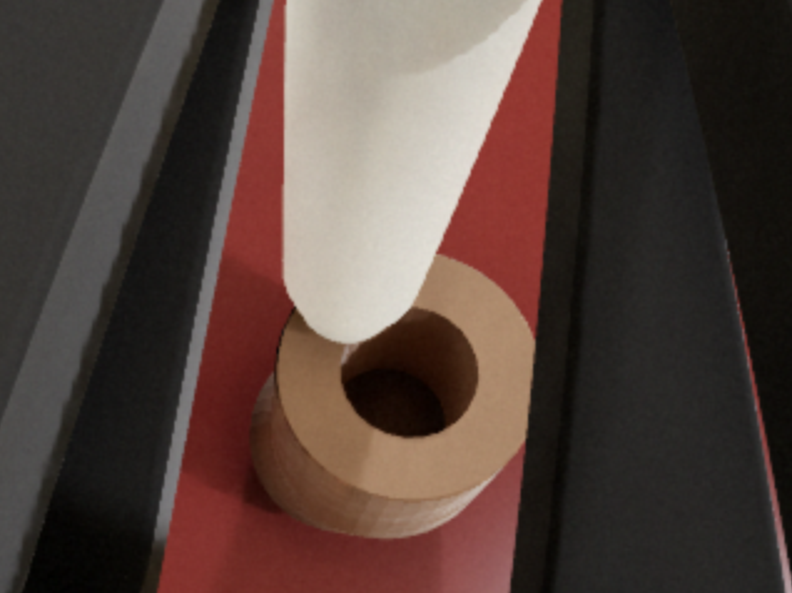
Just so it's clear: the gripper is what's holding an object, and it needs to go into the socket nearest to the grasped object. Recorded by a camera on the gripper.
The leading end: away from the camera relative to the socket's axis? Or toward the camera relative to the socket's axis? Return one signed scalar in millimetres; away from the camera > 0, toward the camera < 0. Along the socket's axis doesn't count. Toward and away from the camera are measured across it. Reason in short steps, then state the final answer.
Leading end at [347, 294], socket at [409, 371]
Gap along the axis ≈ 2.1 mm
Pushed straight in, it lands at [345, 299]
Its miss has a component of 50.0 px away from the camera
Scale that way ≈ 6.31 px/mm
Offset = 50.0 / 6.31 = 7.9 mm
Final answer: +7.9

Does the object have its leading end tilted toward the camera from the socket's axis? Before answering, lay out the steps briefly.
Leading end at [347, 294]
50 mm back along its center line: [371, 177]
If it were straight, that would be at [379, 142]
The difference has a component of 34.7 px toward the camera
At about 8.05 px/mm, that's 34.7 / 8.05 = 4.3 mm
Its tail end leans asin(4.3 / 50) = 5° that way, so its leading end points away from the camera
Final answer: no
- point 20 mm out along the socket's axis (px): [428, 329]
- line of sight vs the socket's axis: 18°
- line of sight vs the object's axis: 15°
